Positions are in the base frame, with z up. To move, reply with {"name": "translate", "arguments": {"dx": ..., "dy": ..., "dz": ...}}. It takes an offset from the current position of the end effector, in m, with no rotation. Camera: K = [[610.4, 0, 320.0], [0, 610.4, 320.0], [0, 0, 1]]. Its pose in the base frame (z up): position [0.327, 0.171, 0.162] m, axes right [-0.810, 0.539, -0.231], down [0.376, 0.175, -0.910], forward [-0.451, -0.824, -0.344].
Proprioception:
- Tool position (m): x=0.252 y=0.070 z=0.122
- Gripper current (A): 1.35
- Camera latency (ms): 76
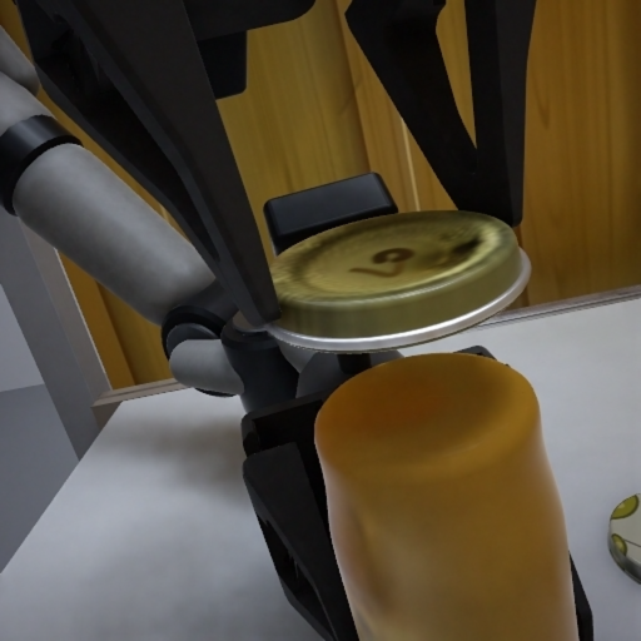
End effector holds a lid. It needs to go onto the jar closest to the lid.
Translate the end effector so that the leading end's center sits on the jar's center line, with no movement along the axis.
{"name": "translate", "arguments": {"dx": 0.000, "dy": 0.002, "dz": 0.000}}
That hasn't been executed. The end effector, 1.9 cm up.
{"name": "translate", "arguments": {"dx": 0.000, "dy": 0.000, "dz": 0.019}}
